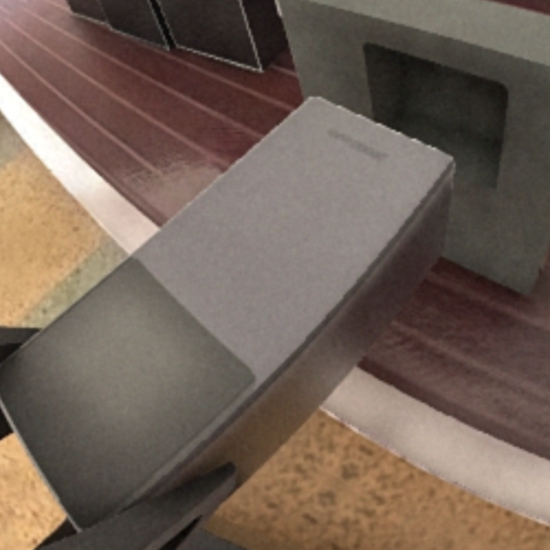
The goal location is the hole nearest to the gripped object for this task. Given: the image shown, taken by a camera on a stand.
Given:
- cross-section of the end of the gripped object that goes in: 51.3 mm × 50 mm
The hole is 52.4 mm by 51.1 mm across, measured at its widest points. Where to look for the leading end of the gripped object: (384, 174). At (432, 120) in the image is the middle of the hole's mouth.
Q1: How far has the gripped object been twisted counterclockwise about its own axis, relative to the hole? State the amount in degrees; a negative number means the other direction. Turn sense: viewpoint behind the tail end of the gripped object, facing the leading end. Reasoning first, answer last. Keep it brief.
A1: Across its leading end, its midline runs from (324, 144) to (451, 206)
Matched to the hole, that would run from (325, 145) to (452, 205)
So it's rolled about 2° clockwise
So: -2

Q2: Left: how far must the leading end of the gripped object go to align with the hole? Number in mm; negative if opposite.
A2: -1.5

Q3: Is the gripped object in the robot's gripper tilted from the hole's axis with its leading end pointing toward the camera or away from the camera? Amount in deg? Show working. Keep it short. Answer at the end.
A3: If it were straight, the gripped object would be seen about 61° from end-on
It's seen about 60° from end-on
Its tail end leans 61 - 60 = 1° toward the camera, so its leading end points away from the camera
So: away, 1°

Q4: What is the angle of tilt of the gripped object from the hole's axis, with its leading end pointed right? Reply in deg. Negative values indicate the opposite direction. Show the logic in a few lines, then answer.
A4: Leading end at (384, 174)
50 mm back along its center line: (279, 288)
If it were straight, that would be at (282, 291)
The difference has a component of 3.6 px left
At about 3.55 px/mm, that's 3.6 / 3.55 = 1.0 mm
Its tail end leans asin(1.0 / 50) = 1° that way, so its leading end points right
So: 1

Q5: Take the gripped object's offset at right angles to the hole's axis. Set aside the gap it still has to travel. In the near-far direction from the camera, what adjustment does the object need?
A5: Move it nearer the camera.

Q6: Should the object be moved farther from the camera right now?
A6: No
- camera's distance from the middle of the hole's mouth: 16.3 cm
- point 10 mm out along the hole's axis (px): (418, 139)
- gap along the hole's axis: 25.2 mm
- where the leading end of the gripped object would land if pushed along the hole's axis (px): (423, 124)
